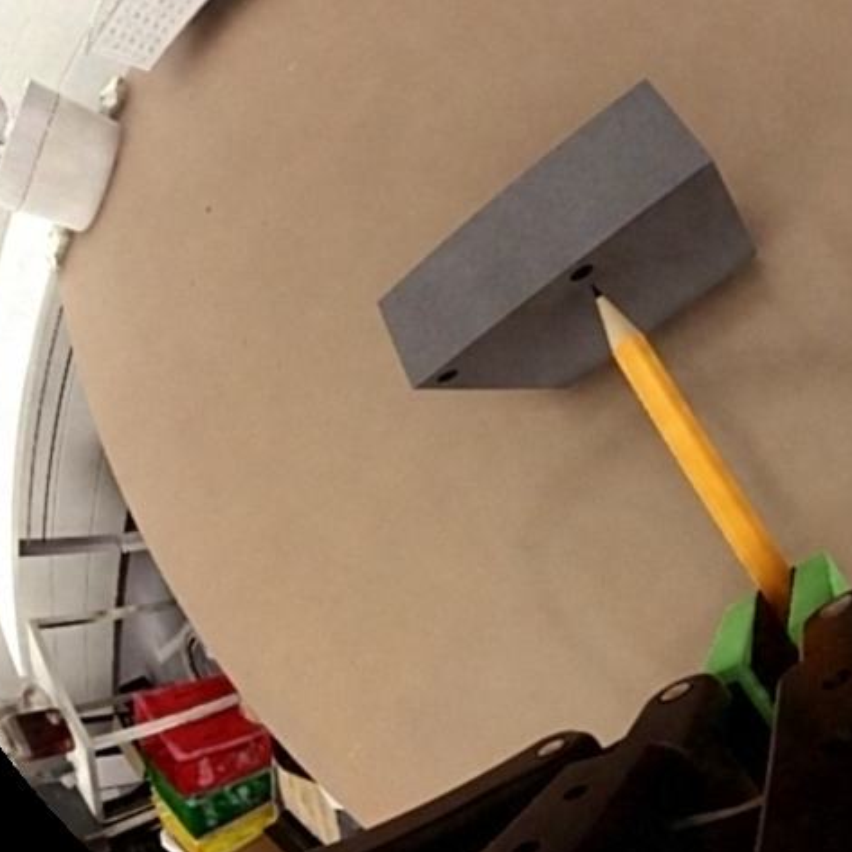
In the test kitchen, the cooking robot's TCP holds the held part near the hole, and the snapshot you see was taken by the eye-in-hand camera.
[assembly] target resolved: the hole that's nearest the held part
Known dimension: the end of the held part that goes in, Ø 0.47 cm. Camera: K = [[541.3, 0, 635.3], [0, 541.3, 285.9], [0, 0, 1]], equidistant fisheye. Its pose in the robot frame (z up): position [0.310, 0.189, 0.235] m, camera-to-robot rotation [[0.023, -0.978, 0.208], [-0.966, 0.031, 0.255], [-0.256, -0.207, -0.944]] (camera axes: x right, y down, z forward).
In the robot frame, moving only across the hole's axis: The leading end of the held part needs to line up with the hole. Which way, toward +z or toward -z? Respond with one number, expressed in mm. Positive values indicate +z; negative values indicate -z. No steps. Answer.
3.5

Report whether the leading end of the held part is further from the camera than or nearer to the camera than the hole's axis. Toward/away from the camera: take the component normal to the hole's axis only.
Further

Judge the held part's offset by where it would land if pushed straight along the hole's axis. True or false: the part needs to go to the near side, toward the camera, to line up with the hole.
True
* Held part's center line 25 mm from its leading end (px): (649, 379)
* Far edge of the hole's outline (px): (584, 277)
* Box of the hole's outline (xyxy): [570, 264, 594, 281]
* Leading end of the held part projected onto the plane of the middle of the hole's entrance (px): (587, 276)

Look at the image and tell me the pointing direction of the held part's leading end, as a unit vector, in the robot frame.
[0.84, 0.55, 0.00]
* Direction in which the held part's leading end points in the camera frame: [-0.51, -0.80, 0.32]
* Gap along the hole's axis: 1.9 mm
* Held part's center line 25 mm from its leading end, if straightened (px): (650, 379)
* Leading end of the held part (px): (591, 283)
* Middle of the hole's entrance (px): (582, 272)

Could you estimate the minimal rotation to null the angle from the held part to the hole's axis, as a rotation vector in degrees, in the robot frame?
[0, 0, 0]
